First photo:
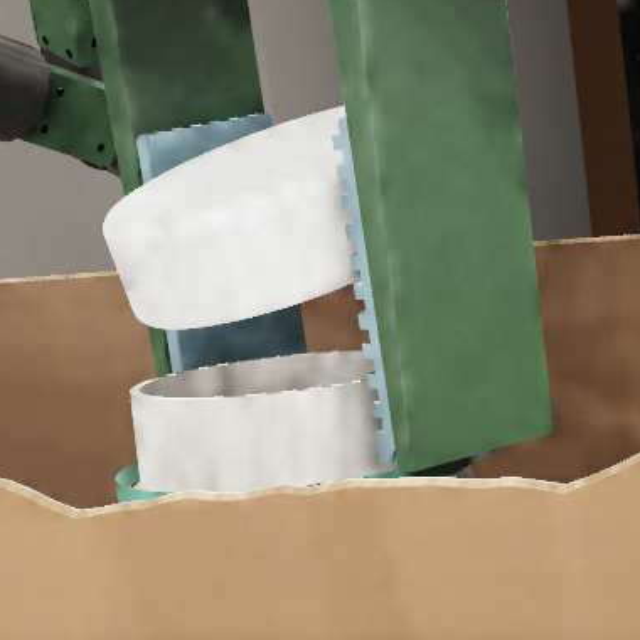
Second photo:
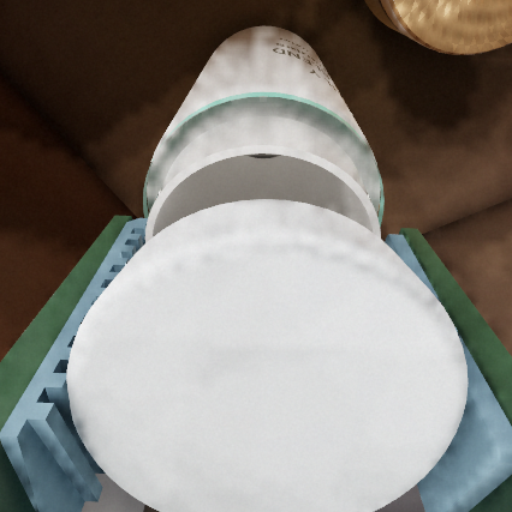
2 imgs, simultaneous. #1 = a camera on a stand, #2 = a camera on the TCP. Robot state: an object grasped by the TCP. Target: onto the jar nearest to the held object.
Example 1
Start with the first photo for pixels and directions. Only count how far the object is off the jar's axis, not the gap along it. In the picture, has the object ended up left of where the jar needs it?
No
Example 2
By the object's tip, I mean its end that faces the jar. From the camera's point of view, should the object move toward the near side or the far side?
Toward the near side.
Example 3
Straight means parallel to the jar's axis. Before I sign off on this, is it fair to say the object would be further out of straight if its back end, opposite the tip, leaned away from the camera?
No
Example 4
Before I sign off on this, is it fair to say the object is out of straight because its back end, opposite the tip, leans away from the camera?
No
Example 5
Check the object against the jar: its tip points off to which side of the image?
Right
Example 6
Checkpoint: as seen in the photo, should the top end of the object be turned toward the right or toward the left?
right
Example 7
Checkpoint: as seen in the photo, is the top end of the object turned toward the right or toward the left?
left
